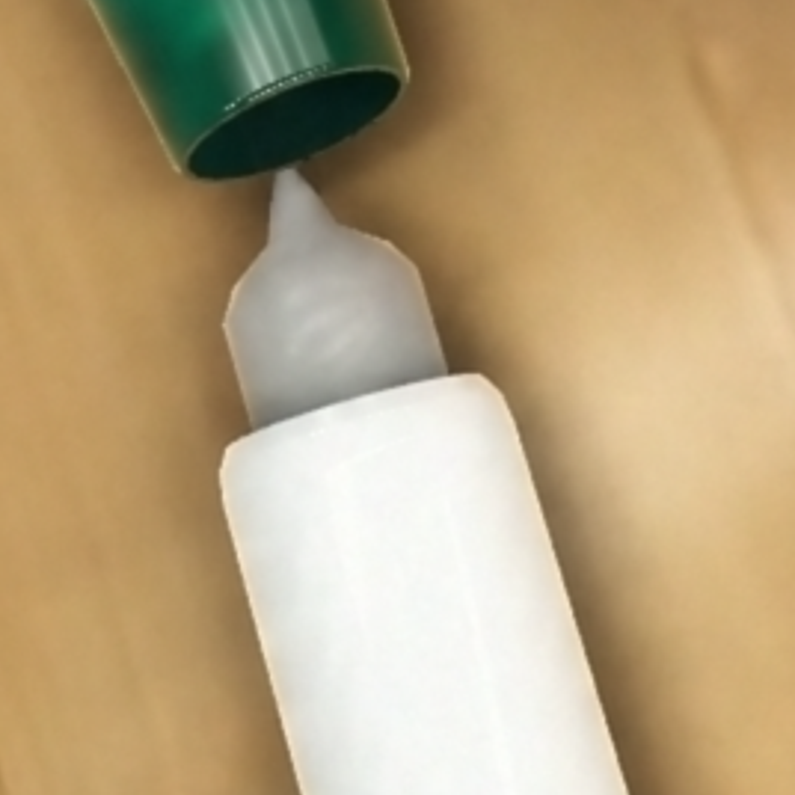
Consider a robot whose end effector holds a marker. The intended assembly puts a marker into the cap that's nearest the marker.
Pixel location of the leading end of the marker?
(285, 171)
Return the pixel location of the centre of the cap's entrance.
(295, 126)
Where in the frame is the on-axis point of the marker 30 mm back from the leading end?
(428, 667)
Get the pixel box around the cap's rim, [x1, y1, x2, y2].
[187, 69, 400, 179]
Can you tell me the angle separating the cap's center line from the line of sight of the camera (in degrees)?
72°
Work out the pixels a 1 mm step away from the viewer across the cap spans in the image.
5.1
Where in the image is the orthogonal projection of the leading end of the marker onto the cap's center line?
(313, 171)
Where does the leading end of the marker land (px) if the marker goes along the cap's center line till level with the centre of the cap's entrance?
(266, 126)
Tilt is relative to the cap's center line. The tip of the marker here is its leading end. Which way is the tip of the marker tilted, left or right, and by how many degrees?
Right, 6 degrees
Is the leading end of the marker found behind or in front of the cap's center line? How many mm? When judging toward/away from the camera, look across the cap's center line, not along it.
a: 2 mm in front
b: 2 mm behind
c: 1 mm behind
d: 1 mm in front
a
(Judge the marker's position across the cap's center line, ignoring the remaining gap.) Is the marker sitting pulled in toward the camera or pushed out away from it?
Pulled in toward the camera, 2 mm.
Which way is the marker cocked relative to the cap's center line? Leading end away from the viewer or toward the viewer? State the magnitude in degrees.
Toward, 2°
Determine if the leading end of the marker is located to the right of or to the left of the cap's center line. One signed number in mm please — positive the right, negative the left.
-2
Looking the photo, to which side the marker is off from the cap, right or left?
Left
